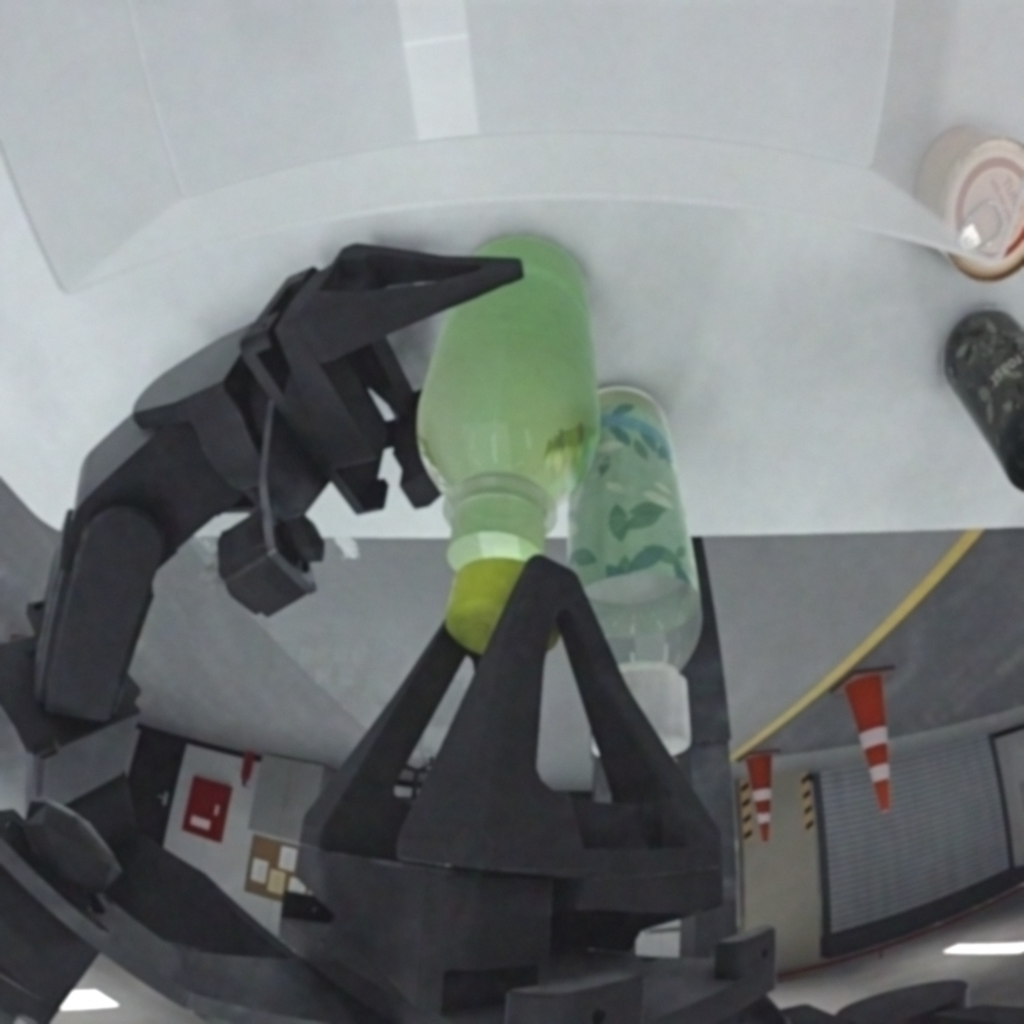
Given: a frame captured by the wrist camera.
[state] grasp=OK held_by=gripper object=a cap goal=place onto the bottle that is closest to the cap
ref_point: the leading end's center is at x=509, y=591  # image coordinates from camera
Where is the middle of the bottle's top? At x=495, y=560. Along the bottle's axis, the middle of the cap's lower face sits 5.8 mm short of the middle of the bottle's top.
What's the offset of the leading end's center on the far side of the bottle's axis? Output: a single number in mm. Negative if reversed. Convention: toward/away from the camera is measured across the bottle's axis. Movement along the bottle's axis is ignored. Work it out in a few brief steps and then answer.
Leading end at x=509, y=591, bottle at x=495, y=560
Gap along the axis ≈ 5.8 mm
Pushed straight on, it lands at x=510, y=573
Its miss has a component of 10.9 px further from the camera
Scale that way ≈ 2.0 px/mm
Offset = 10.9 / 2.0 = 5.4 mm
=> 5.4

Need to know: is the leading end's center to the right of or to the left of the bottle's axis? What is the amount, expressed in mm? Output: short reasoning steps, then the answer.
Leading end at x=509, y=591, bottle at x=495, y=560
Gap along the axis ≈ 5.8 mm
Pushed straight on, it lands at x=510, y=573
Its miss has a component of 16.2 px to the right
Scale that way ≈ 3.71 px/mm
Offset = 16.2 / 3.71 = 4.4 mm
=> Right, 4.4 mm

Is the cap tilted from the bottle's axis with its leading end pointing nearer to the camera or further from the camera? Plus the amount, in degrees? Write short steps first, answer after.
If it were straight, the cap would be seen about 60° from end-on
It's seen about 57° from end-on
Its tail end leans 60 - 57 = 3° nearer to the camera, so its leading end points further from the camera
=> Further, 3°

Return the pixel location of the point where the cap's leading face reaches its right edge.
x=564, y=599

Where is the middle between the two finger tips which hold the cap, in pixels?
x=513, y=586

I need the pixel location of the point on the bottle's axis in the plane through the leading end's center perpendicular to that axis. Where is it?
x=493, y=579
